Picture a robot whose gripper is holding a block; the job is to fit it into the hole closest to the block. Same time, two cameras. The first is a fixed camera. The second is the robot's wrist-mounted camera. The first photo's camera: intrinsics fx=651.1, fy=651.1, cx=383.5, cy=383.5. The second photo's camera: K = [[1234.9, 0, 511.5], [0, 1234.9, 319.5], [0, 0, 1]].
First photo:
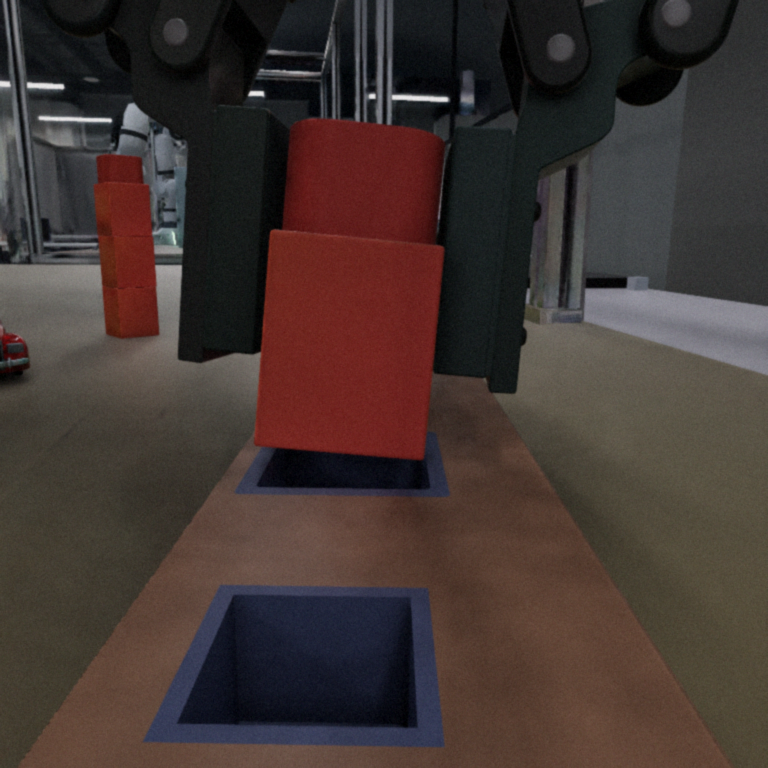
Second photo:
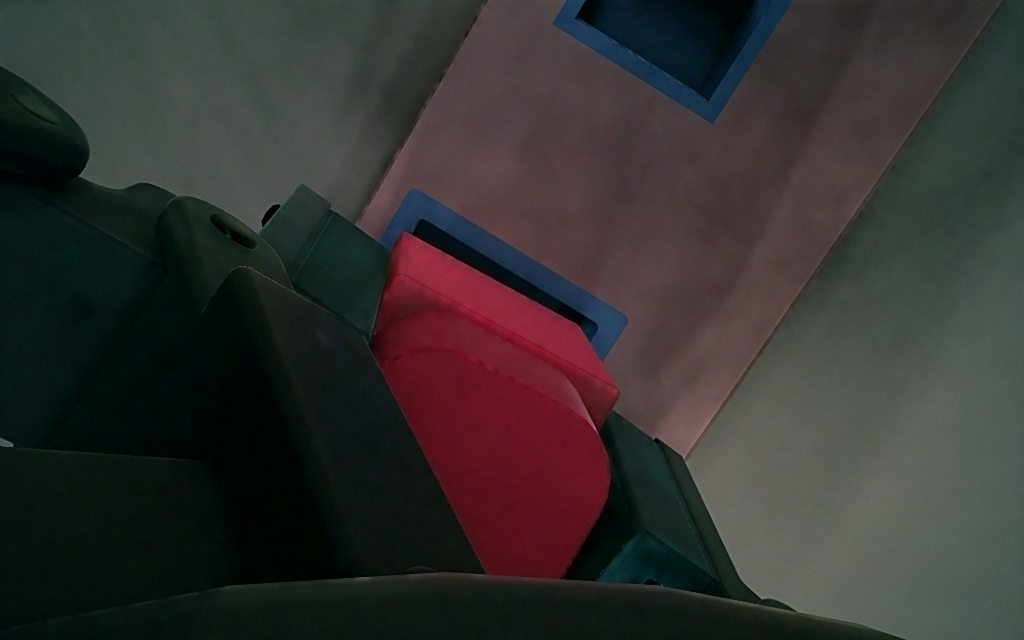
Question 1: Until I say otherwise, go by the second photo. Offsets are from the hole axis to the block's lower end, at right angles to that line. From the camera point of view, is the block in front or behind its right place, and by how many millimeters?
Behind, 0.7 mm

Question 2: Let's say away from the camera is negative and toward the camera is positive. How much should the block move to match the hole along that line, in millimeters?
+0.7 mm

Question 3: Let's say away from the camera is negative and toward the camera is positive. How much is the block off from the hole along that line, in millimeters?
-0.7 mm

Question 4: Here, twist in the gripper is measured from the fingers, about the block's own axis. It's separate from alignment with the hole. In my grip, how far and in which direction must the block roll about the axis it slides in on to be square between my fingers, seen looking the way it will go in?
7° clockwise

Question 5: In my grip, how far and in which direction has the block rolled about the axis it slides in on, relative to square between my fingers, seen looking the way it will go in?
7° counterclockwise

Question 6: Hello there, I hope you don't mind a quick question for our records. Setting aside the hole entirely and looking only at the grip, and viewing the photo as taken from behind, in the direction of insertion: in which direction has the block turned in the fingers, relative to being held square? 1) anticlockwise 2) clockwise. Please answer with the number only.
1

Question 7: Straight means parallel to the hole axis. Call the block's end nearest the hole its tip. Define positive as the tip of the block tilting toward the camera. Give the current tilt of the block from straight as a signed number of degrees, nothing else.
-6

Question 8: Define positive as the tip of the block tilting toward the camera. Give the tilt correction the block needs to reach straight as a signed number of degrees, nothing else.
6

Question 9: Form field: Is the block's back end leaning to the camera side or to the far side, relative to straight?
The back end leans 6° to the camera side.

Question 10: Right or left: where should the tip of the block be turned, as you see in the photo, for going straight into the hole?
right

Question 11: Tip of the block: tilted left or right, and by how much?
Left by 6°

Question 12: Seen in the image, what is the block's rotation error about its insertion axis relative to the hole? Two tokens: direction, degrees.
anticlockwise 2

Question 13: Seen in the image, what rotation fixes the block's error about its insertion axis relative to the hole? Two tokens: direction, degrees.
clockwise 2

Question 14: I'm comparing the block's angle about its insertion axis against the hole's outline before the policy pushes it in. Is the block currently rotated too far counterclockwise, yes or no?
Yes.

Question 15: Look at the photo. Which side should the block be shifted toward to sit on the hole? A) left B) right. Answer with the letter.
B

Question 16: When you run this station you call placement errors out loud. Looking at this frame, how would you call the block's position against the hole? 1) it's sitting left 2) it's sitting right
1

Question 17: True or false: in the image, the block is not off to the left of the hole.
False
